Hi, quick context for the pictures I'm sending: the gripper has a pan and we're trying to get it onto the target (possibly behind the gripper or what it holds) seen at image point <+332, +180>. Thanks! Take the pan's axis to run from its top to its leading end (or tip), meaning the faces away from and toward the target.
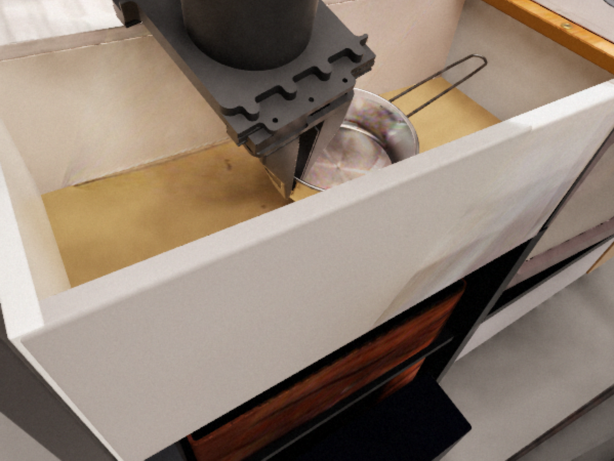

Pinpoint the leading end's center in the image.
[337, 167]

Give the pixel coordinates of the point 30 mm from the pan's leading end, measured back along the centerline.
[343, 136]

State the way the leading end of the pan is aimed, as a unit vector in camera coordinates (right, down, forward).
[-0.11, 0.58, 0.80]

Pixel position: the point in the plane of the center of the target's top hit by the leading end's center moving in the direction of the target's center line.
[335, 179]

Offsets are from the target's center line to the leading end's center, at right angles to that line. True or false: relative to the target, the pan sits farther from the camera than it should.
True

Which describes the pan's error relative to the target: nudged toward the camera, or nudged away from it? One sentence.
It's nudged away from the camera.

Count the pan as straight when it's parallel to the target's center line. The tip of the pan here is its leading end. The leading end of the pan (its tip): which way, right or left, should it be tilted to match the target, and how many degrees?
Right, 2°

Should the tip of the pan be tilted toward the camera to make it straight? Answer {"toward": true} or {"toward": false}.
{"toward": true}
